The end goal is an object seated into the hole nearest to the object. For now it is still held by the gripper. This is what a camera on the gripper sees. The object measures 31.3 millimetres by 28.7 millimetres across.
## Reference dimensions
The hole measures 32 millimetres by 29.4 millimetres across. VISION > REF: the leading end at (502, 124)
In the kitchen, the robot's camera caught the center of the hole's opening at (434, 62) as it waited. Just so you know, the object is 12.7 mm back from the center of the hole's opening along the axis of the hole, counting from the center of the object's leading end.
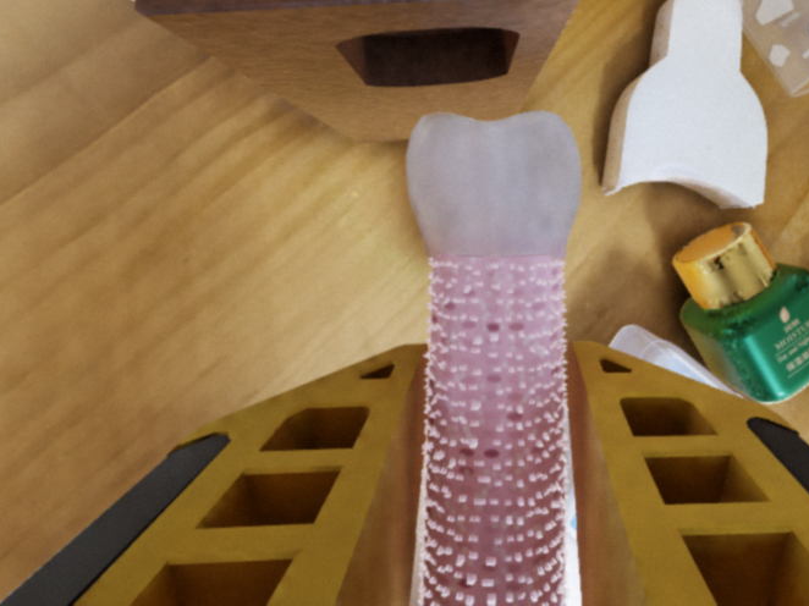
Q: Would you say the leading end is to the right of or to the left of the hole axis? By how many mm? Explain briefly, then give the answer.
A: Leading end at (502, 124), hole at (434, 62)
Gap along the axis ≈ 12.7 mm
Pushed straight in, it lands at (494, 59)
Its miss has a component of 60.0 px right
Scale that way ≈ 5.33 px/mm
Offset = 60.0 / 5.33 = 11.3 mm
So: right, 11.3 mm
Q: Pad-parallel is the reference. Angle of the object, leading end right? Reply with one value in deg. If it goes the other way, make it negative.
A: 0
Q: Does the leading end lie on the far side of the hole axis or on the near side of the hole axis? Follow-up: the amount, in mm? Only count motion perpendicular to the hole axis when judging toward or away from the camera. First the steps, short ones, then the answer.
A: Leading end at (502, 124), hole at (434, 62)
Gap along the axis ≈ 12.7 mm
Pushed straight in, it lands at (494, 59)
Its miss has a component of 2.4 px to the far side
Scale that way ≈ 1.66 px/mm
Offset = 2.4 / 1.66 = 1.4 mm
So: far side, 1.4 mm
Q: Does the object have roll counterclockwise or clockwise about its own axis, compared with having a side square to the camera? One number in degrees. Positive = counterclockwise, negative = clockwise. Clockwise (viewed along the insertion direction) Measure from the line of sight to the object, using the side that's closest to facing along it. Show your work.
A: Across its leading end, its midline runs from (443, 125) to (563, 123)
Square to the camera, that would run from (441, 124) to (562, 125)
So it's rolled about 9° counterclockwise
So: 9
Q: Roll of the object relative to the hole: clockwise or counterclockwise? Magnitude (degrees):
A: counterclockwise, 13°
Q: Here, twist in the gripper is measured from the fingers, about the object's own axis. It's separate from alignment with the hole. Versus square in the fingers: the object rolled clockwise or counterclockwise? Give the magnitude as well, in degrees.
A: counterclockwise, 8°
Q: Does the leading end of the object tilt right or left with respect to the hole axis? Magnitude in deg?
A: right, 7°
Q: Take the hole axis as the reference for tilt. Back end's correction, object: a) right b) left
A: a
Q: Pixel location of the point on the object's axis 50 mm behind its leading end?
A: (499, 409)
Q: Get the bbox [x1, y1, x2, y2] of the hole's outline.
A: [338, 27, 518, 87]
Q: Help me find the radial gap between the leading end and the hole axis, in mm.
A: 11.3 mm
